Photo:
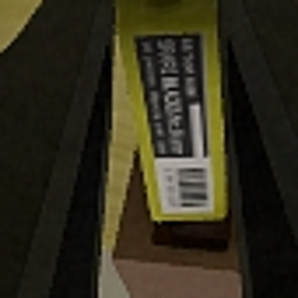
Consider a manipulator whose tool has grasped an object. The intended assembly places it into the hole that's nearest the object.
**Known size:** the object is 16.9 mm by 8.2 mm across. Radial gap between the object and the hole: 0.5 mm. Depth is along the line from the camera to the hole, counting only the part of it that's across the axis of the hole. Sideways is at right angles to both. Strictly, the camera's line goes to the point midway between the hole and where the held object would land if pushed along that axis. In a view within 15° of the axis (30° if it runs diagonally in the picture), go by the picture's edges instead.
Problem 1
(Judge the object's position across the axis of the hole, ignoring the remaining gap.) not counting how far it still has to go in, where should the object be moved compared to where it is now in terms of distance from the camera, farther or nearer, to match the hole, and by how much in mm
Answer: nearer, 4 mm
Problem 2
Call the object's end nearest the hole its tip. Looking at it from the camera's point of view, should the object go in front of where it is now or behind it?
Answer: front
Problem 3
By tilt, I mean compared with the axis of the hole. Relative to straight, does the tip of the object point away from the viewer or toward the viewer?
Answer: away
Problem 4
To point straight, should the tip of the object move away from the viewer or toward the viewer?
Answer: toward
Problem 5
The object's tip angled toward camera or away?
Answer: away
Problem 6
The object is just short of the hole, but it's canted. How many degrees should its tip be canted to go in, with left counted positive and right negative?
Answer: -5°
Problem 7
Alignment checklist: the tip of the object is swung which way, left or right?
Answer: left
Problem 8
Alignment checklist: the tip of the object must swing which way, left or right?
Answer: right
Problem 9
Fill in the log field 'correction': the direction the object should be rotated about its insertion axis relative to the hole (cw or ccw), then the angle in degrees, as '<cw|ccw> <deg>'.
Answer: cw 11
